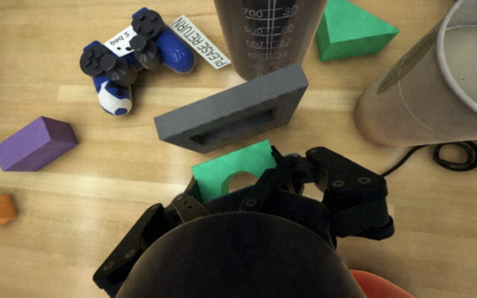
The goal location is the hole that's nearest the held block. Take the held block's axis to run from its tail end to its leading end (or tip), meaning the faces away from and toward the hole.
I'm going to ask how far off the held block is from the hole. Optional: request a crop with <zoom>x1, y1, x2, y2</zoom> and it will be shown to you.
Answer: <zoom>90, 60, 290, 260</zoom>
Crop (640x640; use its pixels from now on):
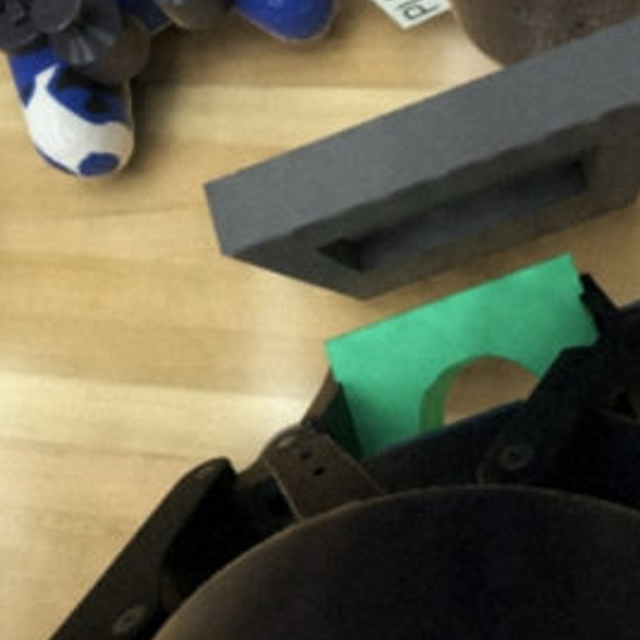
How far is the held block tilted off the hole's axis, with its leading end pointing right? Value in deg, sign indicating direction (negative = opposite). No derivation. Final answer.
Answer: 0
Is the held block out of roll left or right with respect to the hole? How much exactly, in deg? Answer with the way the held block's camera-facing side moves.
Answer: left, 1 degree
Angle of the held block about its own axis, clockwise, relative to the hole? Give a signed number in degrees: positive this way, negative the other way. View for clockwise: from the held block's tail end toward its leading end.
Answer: -1
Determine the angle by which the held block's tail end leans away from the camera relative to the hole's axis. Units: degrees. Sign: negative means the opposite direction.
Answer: 1
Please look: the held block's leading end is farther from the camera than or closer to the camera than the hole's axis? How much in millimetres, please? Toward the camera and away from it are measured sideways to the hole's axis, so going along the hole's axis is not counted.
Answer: Can't tell exactly from this view: somewhere between 12.0 mm farther and 23.0 mm farther. A closer look or another angle would help.
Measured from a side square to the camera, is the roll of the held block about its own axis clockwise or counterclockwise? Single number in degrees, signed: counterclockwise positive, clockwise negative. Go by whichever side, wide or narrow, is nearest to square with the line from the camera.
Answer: 8
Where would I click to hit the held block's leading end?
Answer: (454, 302)
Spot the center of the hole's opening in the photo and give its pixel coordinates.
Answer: (465, 216)
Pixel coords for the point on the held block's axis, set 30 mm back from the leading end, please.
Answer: (486, 397)
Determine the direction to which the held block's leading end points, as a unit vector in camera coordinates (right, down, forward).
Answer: [-0.33, -0.93, 0.15]
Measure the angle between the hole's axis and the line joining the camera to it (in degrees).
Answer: 74 degrees
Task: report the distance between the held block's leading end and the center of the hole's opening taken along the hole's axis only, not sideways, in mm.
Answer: 20.3 mm
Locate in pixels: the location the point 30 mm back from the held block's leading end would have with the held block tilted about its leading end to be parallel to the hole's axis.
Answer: (486, 397)
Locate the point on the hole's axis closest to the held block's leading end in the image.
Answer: (488, 282)
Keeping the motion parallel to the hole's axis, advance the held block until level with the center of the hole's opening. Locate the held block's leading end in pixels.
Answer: (434, 241)
